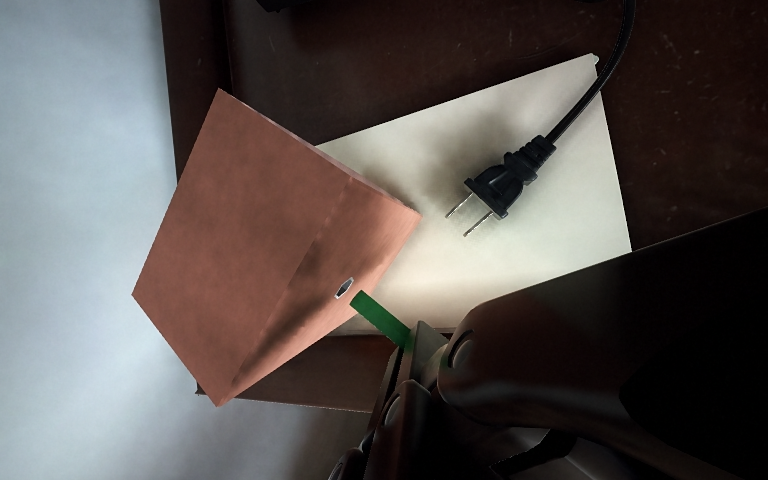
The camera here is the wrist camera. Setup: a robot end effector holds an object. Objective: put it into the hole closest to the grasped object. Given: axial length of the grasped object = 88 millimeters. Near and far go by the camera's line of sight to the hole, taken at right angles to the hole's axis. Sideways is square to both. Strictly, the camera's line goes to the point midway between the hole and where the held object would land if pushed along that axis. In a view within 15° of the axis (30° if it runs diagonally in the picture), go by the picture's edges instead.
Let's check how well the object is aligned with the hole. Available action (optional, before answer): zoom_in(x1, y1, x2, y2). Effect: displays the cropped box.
zoom_in(290, 230, 420, 360)
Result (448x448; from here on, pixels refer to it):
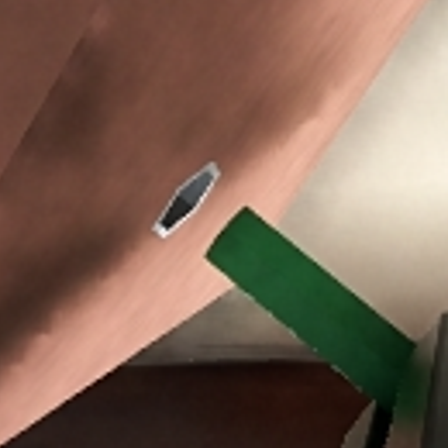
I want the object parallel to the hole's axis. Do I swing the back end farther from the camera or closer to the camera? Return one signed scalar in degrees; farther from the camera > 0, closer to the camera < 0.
-5
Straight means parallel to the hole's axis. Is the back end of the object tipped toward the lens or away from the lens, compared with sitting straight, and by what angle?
Away from the lens, 5°
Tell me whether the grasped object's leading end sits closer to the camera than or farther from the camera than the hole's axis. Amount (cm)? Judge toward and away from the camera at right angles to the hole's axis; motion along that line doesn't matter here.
0.21 cm closer
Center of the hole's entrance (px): (187, 199)
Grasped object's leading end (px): (224, 231)
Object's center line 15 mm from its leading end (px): (335, 324)
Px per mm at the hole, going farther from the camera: 2.5
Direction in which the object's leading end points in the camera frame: [-0.78, -0.59, 0.18]
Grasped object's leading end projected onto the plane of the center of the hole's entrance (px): (183, 196)
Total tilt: 5°
